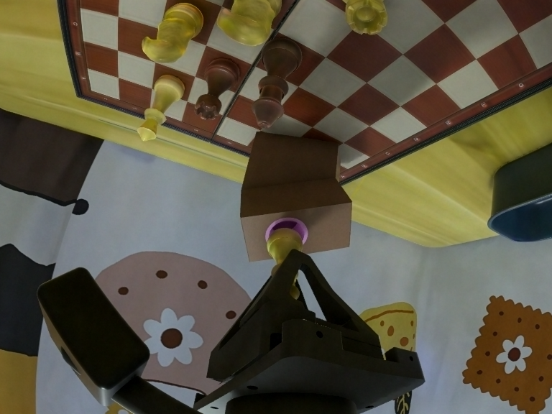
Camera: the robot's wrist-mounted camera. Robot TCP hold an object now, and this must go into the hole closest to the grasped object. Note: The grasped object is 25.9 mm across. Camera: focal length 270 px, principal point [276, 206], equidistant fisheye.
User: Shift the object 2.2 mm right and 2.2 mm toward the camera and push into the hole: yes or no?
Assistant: No. Tilt the object's back end 7° right, pivoting on its leading end. Then make that move, and push it straight in.
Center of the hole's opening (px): [286, 235]
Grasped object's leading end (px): [284, 241]
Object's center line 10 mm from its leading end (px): [284, 249]
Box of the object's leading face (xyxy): [267, 227, 301, 253]
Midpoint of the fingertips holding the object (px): [292, 262]
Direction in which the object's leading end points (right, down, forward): [0.03, -0.51, 0.86]
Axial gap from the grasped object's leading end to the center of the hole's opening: 2.9 mm
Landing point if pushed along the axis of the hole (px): [284, 238]
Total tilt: 7°
